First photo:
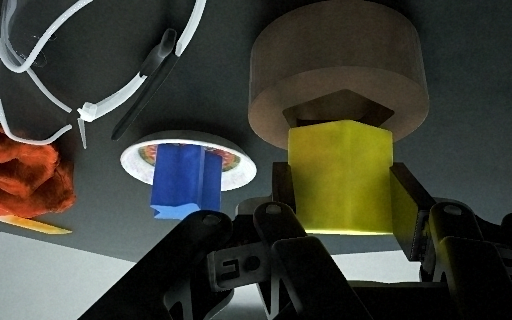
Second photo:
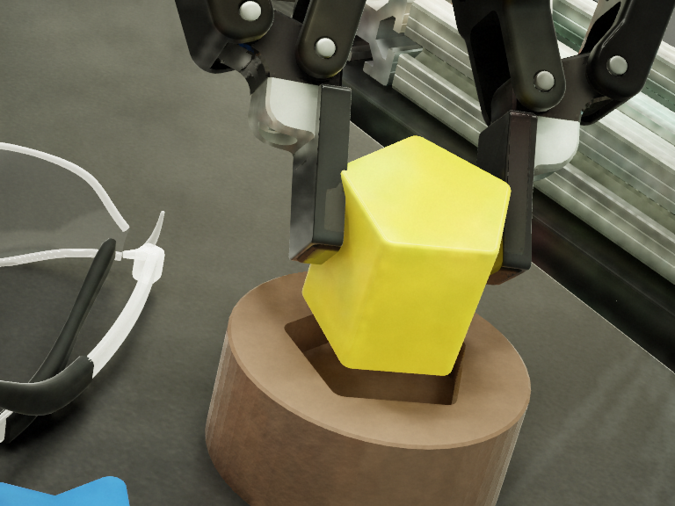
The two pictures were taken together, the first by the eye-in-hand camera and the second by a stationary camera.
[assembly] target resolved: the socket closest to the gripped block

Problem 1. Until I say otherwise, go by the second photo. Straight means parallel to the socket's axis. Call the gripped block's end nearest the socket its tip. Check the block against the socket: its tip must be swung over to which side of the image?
Right

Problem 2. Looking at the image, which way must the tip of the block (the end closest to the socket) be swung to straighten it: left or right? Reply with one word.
right

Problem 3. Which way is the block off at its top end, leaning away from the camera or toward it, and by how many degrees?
Toward the camera, 11.6°

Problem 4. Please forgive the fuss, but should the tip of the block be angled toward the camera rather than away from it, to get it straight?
Yes

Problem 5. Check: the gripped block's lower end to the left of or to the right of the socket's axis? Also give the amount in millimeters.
left, 0.7 mm

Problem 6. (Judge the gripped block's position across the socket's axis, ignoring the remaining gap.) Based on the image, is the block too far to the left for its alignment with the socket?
Yes

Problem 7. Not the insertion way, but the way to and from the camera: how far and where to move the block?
2.3 mm closer to the camera
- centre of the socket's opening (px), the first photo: (335, 120)
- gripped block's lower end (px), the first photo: (337, 134)
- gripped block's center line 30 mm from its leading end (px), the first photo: (337, 208)
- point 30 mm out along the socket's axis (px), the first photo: (339, 187)
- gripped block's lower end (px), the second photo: (386, 319)
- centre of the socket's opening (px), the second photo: (380, 351)
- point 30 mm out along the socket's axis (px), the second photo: (409, 244)
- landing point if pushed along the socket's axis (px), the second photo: (379, 346)
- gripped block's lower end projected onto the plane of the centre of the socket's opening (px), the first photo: (336, 117)
